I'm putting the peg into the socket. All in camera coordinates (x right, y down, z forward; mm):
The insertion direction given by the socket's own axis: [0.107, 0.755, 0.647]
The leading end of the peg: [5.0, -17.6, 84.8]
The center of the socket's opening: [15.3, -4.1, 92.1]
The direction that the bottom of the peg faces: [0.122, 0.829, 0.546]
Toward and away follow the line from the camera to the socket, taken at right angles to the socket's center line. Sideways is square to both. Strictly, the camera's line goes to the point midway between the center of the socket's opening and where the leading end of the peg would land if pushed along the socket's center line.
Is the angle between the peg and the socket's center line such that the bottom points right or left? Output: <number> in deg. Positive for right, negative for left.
1
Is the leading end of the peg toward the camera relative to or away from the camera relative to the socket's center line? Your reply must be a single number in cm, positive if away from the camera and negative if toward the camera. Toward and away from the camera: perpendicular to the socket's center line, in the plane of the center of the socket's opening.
0.27
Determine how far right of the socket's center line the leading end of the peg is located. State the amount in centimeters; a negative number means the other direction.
-0.88
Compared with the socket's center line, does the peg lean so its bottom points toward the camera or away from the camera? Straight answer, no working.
Toward
